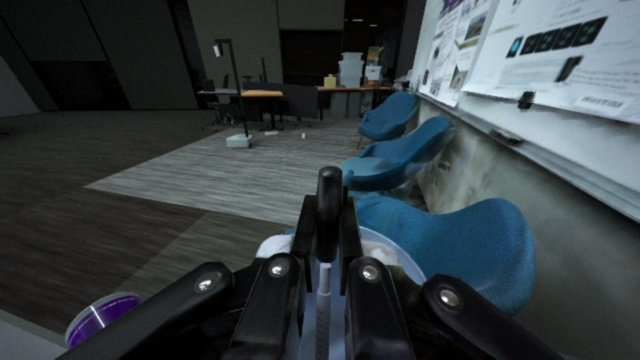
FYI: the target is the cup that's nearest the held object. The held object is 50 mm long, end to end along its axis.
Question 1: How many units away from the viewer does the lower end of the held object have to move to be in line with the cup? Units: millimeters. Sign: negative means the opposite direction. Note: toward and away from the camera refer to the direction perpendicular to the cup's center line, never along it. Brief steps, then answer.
Lower end at (326, 253), cup at (342, 282)
Gap along the axis ≈ 11.2 mm
Pushed straight in, it lands at (326, 267)
Its miss has a component of 13.5 px away from the viewer
Scale that way ≈ 1.69 px/mm
Offset = 13.5 / 1.69 = 8.0 mm
Final answer: -8.0
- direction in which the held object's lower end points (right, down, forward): [-0.02, 0.87, 0.49]
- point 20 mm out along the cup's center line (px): (345, 256)
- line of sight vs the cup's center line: 33°
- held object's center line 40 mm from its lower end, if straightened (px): (327, 190)
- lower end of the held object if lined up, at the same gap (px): (343, 268)
